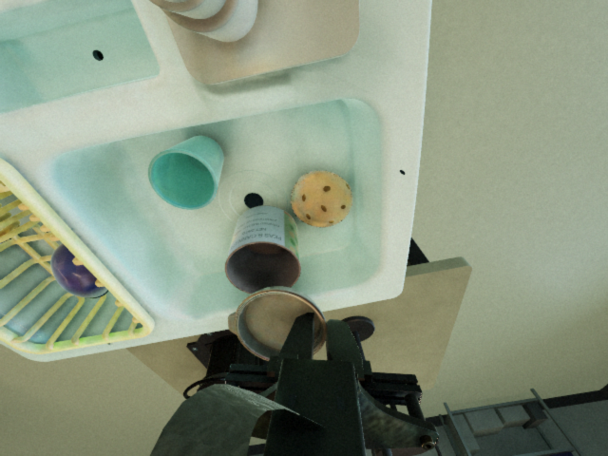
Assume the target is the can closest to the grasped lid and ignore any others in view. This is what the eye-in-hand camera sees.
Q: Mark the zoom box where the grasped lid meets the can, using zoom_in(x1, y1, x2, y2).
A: zoom_in(170, 190, 340, 360)
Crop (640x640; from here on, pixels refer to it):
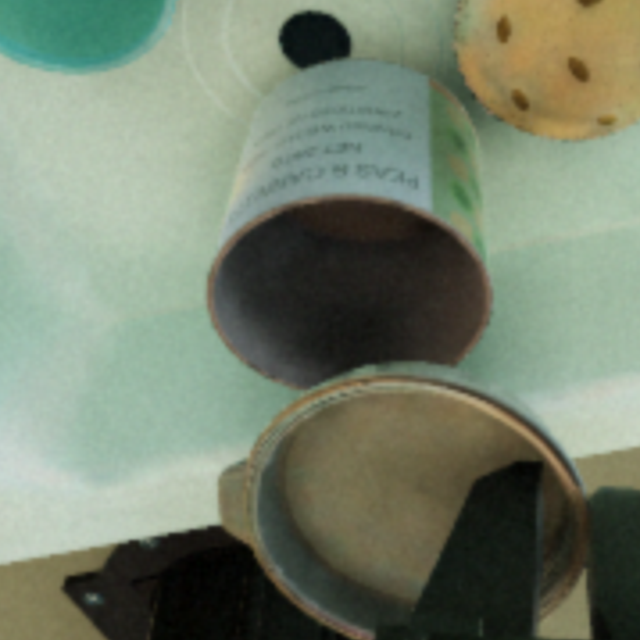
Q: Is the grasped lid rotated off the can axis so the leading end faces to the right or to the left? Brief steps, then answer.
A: Leading end at (421, 489)
10 mm back along its center line: (412, 528)
If it were straight, that would be at (421, 537)
The difference has a component of 10.1 px to the left
At about 5.49 px/mm, that's 10.1 / 5.49 = 1.8 mm
Its rear end leans asin(1.8 / 10) = 10° that way, so its leading end points to the right
=> Right
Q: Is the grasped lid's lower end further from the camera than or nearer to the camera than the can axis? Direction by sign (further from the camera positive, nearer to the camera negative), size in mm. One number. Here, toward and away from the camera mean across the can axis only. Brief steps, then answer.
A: Leading end at (421, 489), can at (352, 305)
Gap along the axis ≈ 40.9 mm
Pushed straight in, it lands at (420, 330)
Its miss has a component of 24.8 px further from the camera
Scale that way ≈ 3.13 px/mm
Offset = 24.8 / 3.13 = 7.9 mm
=> 7.9
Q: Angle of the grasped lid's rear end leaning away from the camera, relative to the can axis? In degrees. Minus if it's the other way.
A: -14
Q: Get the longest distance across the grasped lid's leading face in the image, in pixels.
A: 303
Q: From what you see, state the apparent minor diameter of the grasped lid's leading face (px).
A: 239
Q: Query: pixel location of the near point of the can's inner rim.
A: (352, 200)
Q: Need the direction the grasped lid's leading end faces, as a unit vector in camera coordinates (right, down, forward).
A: [0.08, -0.36, 0.93]
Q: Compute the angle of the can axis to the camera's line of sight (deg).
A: 45
